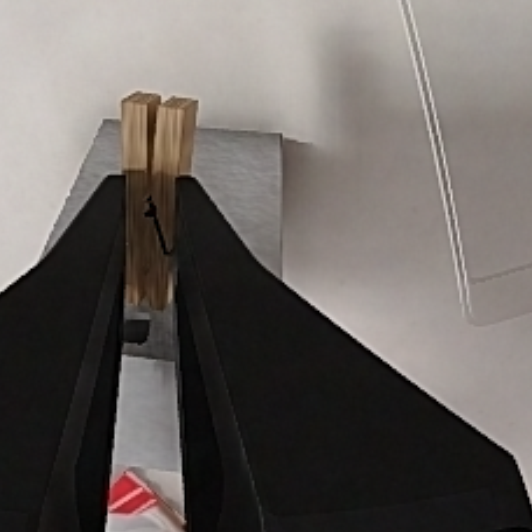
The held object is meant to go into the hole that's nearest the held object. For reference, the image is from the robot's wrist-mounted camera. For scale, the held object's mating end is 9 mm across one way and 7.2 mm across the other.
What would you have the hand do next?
Swing the held object's tail end 12° towards the camera, pivoting on its leading end. Twist it 14° counterclockwise, as seen from its tail end. Shift the held object 0.005 m left. Then slide it straight in.
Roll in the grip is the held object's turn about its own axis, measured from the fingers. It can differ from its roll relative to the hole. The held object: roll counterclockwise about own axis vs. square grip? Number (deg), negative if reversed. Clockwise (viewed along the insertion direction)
-22
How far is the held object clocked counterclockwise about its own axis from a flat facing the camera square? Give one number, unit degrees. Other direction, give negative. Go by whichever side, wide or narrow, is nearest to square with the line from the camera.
-21
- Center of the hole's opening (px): [122, 325]
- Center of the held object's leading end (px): [151, 299]
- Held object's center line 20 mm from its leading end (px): [156, 196]
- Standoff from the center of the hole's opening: 0.007 m
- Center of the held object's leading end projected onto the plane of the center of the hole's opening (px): [150, 325]
